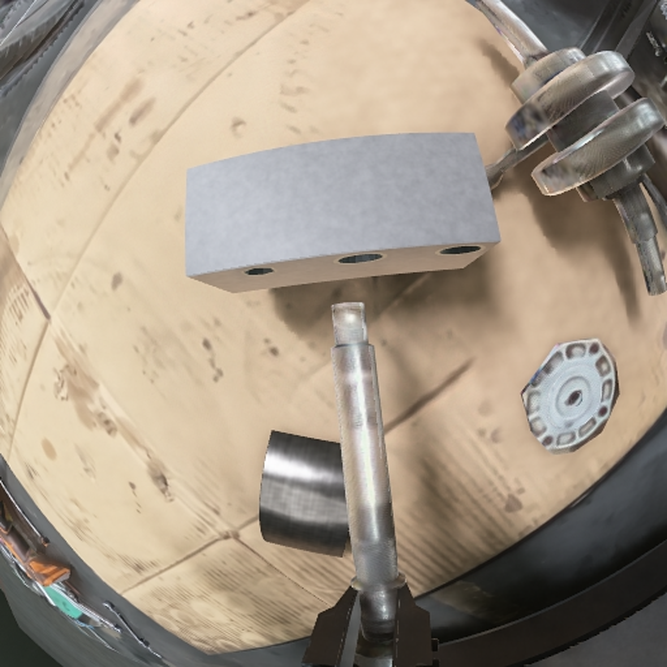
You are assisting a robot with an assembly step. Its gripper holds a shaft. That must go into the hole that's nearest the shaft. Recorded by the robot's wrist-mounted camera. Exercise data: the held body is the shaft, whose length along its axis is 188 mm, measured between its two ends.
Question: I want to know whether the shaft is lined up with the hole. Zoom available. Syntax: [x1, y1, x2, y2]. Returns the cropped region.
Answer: [210, 190, 480, 460]
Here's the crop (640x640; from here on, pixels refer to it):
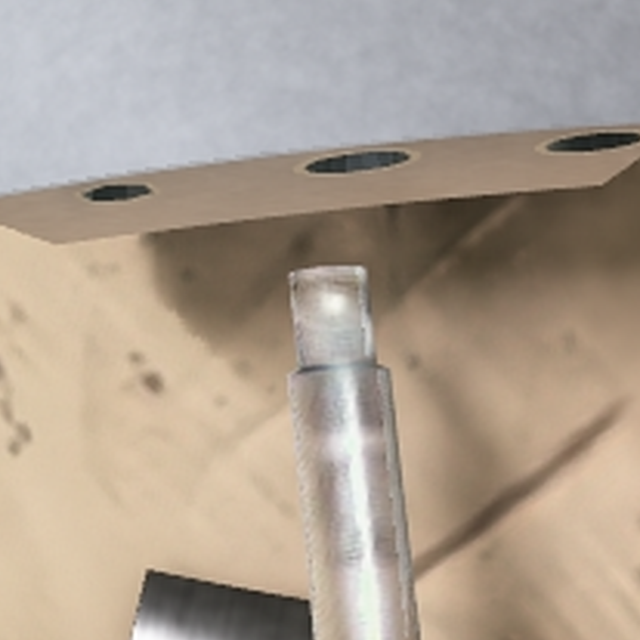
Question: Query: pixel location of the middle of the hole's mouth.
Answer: (357, 162)
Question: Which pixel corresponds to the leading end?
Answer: (327, 270)
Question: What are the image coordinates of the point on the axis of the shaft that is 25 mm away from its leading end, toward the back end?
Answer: (344, 426)
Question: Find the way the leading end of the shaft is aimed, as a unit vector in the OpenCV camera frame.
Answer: [-0.10, -0.99, 0.09]
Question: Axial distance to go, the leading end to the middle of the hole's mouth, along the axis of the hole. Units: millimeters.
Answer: 16.6 mm
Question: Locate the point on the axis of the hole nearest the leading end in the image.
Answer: (369, 264)
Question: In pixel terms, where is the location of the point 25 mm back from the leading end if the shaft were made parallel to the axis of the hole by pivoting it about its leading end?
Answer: (343, 426)
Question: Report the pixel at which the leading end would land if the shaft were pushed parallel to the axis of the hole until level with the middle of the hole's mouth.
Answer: (316, 169)
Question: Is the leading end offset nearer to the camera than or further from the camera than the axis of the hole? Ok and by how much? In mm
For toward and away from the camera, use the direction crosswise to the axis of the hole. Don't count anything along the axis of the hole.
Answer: 1.4 mm further
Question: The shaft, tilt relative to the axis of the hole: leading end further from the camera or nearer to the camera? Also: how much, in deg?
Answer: 4° further
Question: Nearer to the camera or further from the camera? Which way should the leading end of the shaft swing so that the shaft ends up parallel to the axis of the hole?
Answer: Nearer
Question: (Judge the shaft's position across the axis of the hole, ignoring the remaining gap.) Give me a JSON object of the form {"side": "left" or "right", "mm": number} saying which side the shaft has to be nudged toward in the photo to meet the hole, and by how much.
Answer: {"side": "right", "mm": 6.7}
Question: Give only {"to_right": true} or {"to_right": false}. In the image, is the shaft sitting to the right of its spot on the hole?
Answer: {"to_right": false}
